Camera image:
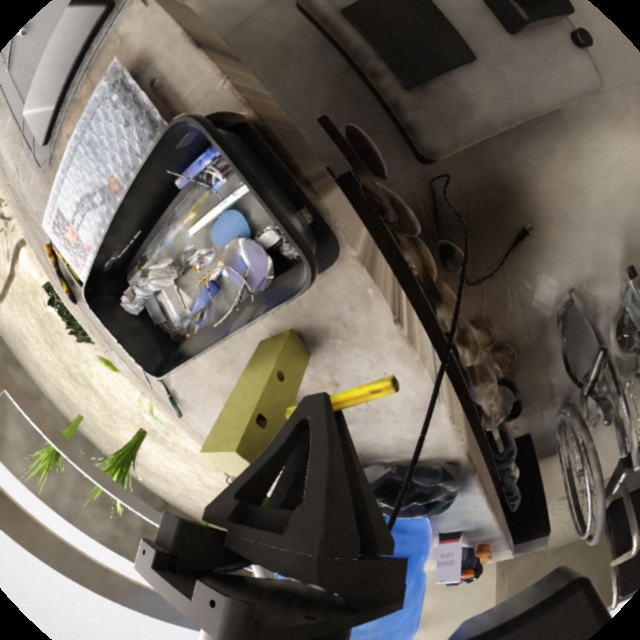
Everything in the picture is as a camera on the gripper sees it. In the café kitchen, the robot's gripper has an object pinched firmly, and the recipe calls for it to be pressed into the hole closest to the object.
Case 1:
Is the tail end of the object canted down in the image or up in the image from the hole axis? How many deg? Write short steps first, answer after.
Leading end at (289, 415)
50 mm back along its center line: (373, 390)
If it were straight, that would be at (375, 397)
The difference has a component of 6.8 px up in the image
At about 2.19 px/mm, that's 6.8 / 2.19 = 3.1 mm
Its tail end leans asin(3.1 / 50) = 4° that way, so its leading end points down in the image
Answer: Up, 4 degrees
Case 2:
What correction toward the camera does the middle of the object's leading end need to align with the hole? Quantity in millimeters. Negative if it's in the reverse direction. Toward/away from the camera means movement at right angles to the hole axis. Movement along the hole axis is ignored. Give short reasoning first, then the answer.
Leading end at (289, 415), hole at (261, 421)
Gap along the axis ≈ 20.8 mm
Pushed straight in, it lands at (261, 420)
Its miss has a component of 0.2 px away from the camera
Scale that way ≈ 1.18 px/mm
Offset = 0.2 / 1.18 = 0.2 mm
Answer: 0.2
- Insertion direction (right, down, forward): [-0.83, 0.33, 0.45]
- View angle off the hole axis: 46 degrees
